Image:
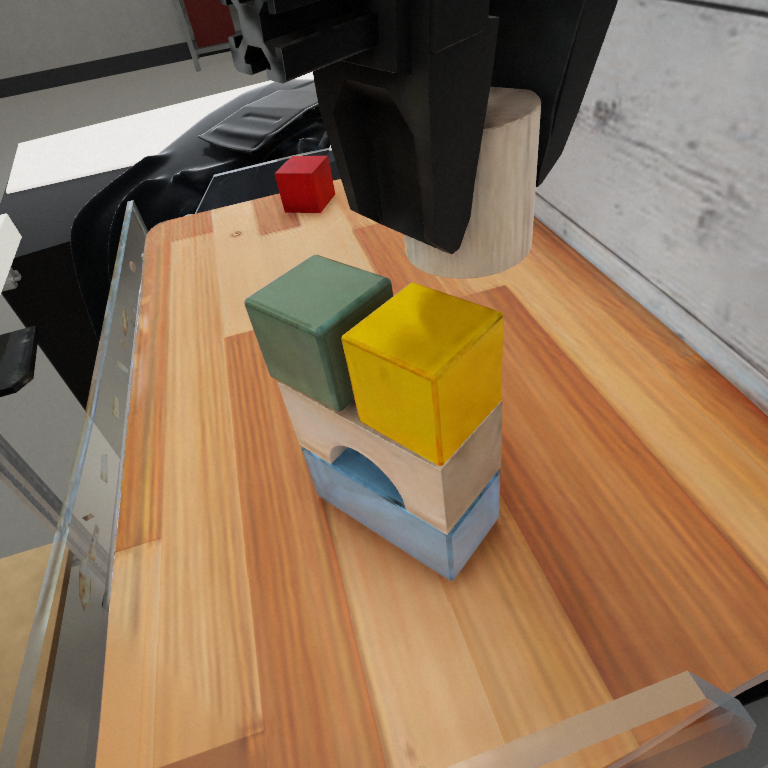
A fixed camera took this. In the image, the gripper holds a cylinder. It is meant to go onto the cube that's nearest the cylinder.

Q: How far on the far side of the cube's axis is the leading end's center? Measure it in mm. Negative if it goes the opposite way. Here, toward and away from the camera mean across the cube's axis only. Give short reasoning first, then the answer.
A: Leading end at x=467, y=245, cube at x=421, y=323
Gap along the axis ≈ 13.0 mm
Pushed straight on, it lands at x=468, y=293
Its miss has a component of 26.4 px away from the camera
Scale that way ≈ 2.42 px/mm
Offset = 26.4 / 2.42 = 10.9 mm
So: 10.9
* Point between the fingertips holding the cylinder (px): x=461, y=197
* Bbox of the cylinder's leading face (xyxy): [405, 216, 531, 279]
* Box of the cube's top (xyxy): [337, 278, 506, 379]
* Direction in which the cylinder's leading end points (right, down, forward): [0.12, 0.73, 0.67]
